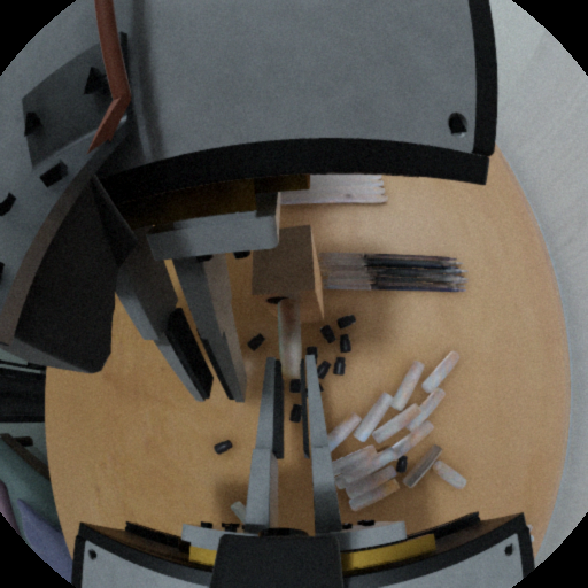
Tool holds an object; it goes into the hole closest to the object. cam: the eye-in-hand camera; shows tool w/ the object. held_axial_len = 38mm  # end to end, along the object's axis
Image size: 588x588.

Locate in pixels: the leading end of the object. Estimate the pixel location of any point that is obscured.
[288, 300]
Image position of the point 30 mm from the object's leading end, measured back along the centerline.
[290, 362]
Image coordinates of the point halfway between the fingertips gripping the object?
[291, 365]
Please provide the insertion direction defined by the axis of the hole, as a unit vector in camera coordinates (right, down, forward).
[-0.04, -0.95, 0.31]
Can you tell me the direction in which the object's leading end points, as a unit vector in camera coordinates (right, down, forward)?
[-0.04, -0.96, 0.29]
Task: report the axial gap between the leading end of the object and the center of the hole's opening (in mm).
1.0 mm
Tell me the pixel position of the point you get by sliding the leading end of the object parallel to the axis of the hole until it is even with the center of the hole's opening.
[288, 298]
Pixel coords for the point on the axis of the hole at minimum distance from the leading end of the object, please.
[278, 302]
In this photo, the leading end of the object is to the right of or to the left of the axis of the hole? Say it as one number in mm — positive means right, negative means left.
5.0
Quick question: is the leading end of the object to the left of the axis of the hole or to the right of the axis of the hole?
right
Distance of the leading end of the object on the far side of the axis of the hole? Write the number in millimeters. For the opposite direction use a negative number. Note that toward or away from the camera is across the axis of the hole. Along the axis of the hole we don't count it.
-2.8
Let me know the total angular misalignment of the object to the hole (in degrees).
1 degree
